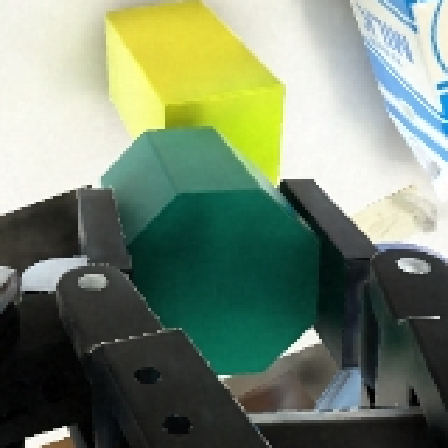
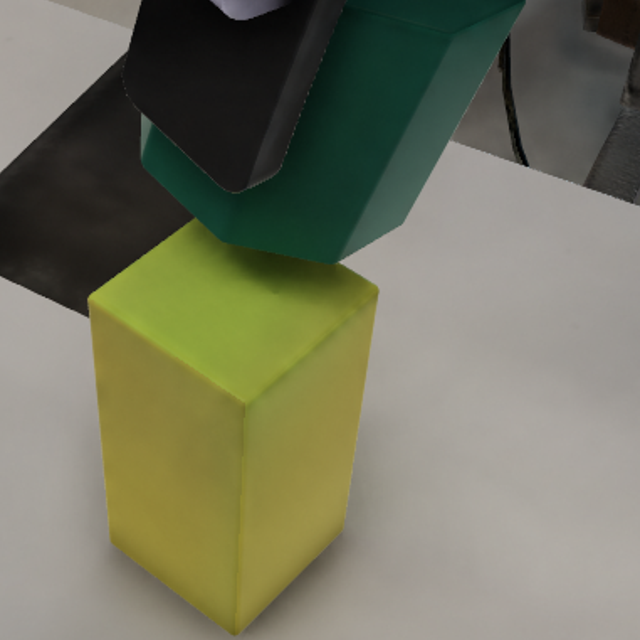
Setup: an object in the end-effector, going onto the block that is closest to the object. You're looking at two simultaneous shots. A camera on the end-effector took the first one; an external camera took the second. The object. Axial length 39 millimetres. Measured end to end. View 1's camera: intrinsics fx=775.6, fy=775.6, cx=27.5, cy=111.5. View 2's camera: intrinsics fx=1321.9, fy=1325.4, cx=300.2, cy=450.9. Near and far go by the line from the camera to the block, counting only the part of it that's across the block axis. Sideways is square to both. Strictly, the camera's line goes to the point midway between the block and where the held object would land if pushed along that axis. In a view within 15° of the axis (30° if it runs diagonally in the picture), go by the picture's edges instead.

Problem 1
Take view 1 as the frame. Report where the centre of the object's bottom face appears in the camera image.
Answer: (180, 204)
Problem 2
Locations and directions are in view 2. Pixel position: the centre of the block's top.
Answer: (235, 290)
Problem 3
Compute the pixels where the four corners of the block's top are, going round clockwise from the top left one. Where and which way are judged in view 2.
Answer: (82, 295), (227, 189), (384, 285), (245, 405)
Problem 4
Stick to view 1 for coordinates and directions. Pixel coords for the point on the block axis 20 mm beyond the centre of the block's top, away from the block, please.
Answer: (258, 194)
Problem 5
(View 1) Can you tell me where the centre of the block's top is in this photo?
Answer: (224, 147)
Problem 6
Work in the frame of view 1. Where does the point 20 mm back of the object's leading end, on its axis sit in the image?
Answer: (199, 241)
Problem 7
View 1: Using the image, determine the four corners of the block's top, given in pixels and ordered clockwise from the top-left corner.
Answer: (163, 104), (287, 84), (280, 186), (165, 206)
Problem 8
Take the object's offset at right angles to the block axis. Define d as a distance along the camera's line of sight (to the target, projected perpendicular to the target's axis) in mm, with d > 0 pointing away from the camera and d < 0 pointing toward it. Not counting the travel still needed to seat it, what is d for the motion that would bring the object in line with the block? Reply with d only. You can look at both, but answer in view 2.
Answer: -15
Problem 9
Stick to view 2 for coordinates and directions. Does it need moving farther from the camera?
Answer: No.
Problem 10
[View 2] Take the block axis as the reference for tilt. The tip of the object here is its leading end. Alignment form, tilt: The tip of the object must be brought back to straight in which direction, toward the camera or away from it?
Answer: The tip must be brought back 3.4° toward the camera.
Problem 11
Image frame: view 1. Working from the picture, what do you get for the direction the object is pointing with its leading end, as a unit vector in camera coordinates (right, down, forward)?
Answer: [-0.01, -0.27, 0.96]
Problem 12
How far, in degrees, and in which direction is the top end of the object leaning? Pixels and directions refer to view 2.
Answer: 14.9° to the right
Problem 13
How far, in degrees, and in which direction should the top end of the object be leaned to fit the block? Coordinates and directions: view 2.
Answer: 14.9° to the left
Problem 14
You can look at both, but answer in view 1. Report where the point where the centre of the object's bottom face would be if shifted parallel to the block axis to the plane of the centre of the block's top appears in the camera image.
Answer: (166, 178)
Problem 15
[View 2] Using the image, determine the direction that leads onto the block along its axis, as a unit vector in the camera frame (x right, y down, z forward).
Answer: [-0.06, 0.62, 0.78]
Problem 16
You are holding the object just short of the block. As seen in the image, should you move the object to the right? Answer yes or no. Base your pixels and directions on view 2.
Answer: No
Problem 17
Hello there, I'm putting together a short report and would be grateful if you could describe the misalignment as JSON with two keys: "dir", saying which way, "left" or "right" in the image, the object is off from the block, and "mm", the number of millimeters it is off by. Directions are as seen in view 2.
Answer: {"dir": "right", "mm": 4}
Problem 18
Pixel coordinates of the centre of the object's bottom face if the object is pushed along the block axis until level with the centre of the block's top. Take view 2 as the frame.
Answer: (269, 216)
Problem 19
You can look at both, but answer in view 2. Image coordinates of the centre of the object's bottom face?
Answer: (272, 157)
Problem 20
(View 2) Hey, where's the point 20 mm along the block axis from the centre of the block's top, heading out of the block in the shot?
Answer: (239, 177)
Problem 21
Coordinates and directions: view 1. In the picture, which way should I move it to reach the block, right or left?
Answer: right
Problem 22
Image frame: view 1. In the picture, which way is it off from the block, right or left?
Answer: left
